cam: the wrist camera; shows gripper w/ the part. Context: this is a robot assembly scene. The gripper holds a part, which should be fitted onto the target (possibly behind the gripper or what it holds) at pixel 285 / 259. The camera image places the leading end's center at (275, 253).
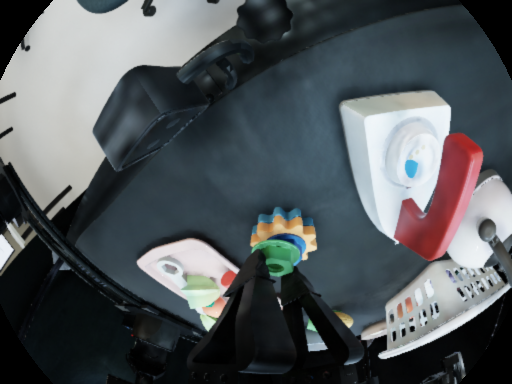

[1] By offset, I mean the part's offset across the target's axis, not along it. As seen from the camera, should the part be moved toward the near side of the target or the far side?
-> far
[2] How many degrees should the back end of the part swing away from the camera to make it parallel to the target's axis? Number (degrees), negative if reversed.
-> -4
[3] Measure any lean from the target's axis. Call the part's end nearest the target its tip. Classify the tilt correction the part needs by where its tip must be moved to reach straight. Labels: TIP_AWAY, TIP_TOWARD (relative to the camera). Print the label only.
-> TIP_AWAY
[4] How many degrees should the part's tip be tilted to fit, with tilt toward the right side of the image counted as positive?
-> -3°
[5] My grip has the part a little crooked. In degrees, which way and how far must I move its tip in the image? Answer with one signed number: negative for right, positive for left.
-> 3°
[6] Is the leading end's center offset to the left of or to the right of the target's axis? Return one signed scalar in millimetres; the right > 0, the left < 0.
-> -7
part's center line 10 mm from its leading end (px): (274, 265)
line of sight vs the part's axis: 58°
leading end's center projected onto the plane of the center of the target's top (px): (275, 251)
